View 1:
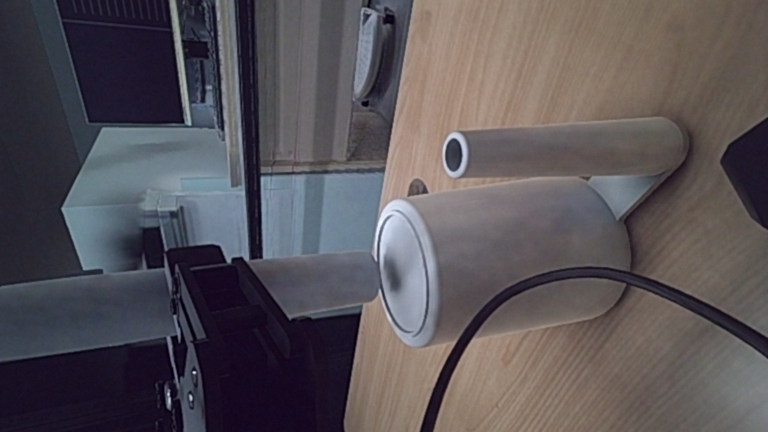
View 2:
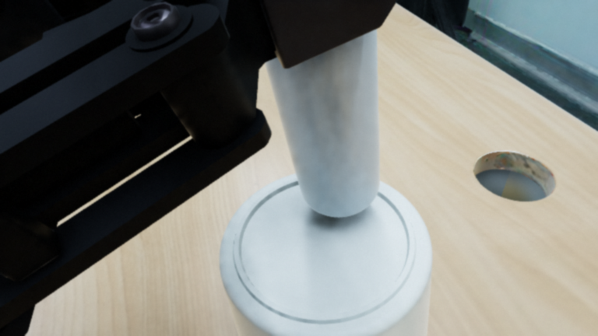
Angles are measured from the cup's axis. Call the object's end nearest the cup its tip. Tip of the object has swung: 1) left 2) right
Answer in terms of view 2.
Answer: 2
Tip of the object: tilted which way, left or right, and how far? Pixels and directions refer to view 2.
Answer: 4° to the right
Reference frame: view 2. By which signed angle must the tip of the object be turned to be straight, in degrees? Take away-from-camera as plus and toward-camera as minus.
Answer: -9°
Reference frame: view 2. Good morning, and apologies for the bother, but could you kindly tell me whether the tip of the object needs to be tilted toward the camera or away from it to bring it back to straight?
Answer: Toward
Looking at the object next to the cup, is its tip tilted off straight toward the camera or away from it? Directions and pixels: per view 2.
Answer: Its tip is tilted off away from the camera.
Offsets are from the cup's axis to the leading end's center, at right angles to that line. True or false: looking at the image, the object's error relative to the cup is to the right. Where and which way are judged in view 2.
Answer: True
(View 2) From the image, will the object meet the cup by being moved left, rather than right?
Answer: Yes
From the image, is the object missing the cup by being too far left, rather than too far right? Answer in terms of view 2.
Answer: No
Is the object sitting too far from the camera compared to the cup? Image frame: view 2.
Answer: Yes
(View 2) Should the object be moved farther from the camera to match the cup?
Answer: No
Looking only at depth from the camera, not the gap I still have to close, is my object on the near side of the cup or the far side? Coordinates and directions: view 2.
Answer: It's on the far side.
